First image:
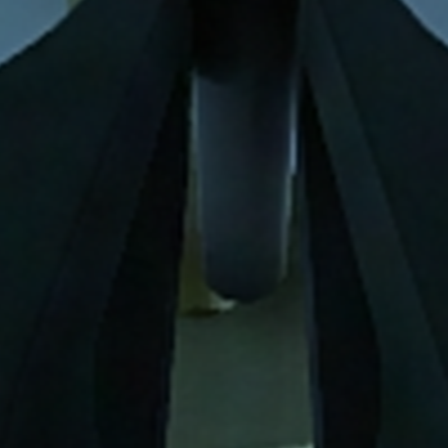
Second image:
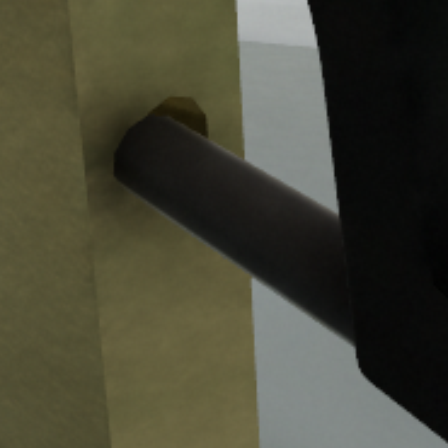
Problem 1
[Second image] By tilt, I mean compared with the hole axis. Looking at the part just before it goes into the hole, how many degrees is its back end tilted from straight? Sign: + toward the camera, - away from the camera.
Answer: -5°
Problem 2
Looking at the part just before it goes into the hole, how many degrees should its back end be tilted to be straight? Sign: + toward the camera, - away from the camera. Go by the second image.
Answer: +5°
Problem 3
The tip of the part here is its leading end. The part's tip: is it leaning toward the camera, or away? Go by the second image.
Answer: toward
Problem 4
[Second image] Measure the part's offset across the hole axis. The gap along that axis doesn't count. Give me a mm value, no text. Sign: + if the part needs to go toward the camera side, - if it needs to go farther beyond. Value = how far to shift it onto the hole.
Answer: -6
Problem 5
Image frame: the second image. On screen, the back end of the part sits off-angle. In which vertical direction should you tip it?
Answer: Up
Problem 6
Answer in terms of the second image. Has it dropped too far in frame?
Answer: Yes
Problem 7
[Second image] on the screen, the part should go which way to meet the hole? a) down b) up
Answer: b
